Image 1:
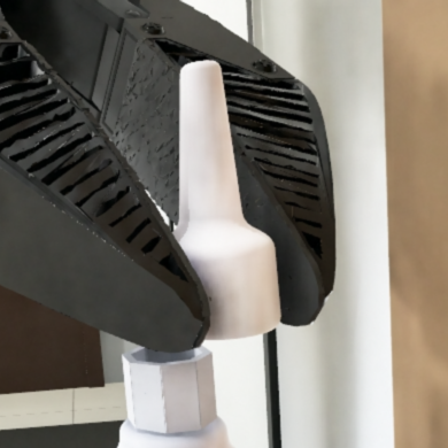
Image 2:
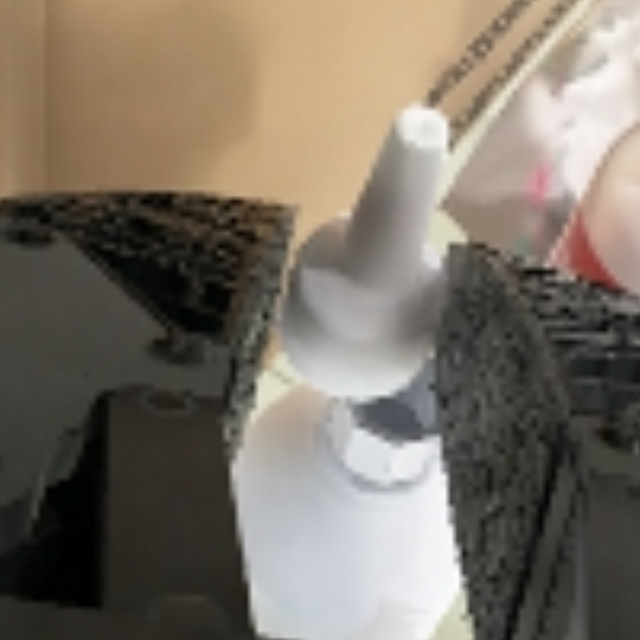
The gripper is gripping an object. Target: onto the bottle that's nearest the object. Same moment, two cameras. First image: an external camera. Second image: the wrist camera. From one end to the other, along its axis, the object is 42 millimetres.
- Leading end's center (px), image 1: [218, 327]
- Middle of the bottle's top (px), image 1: [166, 353]
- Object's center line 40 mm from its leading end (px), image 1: [200, 78]
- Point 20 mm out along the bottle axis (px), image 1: [155, 234]
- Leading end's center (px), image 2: [352, 335]
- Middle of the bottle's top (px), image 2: [399, 393]
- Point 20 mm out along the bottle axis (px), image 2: [433, 310]
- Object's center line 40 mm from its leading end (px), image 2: [418, 137]
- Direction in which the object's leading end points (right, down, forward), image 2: [-0.21, 0.62, 0.75]
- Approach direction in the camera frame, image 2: [-0.21, 0.62, 0.76]
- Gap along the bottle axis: 3.8 mm
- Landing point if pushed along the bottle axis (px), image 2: [347, 350]
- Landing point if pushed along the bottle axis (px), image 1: [219, 350]
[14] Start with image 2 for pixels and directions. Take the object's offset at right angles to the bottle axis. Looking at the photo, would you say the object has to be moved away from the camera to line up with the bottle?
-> No
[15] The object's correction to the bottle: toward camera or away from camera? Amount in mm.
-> Toward camera, 3.2 mm.
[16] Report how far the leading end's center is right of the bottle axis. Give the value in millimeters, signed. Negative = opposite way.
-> -8.1
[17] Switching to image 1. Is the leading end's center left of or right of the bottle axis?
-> Right
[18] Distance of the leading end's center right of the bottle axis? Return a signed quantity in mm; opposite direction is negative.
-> 8.7
